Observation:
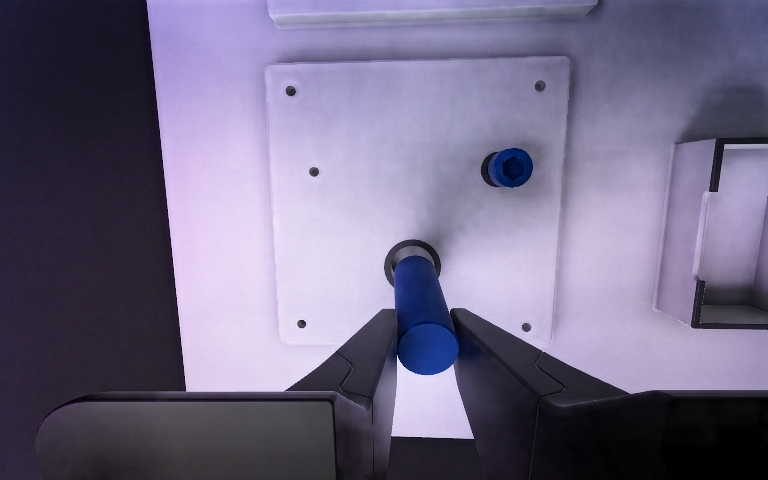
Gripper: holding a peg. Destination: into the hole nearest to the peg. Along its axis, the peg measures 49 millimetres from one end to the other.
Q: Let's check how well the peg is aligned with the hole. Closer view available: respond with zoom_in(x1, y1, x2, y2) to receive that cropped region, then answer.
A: zoom_in(330, 200, 500, 370)
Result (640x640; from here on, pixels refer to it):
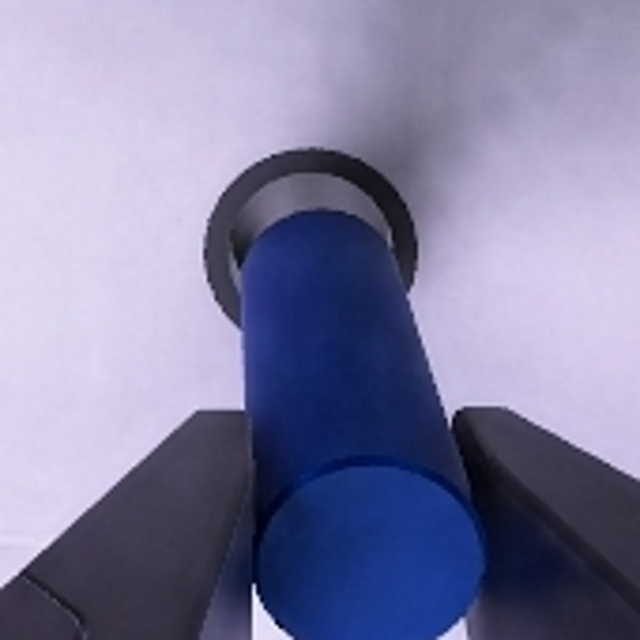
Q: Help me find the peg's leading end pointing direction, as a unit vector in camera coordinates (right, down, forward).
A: [0.01, -0.30, 0.95]
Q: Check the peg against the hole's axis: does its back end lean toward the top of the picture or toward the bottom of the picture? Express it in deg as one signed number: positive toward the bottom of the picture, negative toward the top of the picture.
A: 8
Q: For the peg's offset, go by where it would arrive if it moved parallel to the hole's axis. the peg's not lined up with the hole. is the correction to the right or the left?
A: to the left
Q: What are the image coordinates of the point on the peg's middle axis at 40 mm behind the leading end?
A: (356, 492)
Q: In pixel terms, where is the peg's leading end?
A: (319, 281)
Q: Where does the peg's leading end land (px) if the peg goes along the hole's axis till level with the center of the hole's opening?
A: (318, 272)
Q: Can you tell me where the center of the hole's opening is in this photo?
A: (310, 253)
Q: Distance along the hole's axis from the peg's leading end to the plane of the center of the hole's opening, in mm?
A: Unclear from nearly end-on: probably 0 to 13 mm. A side view would settle it.
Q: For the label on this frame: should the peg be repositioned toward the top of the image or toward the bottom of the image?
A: Top
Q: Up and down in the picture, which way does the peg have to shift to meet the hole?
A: Up
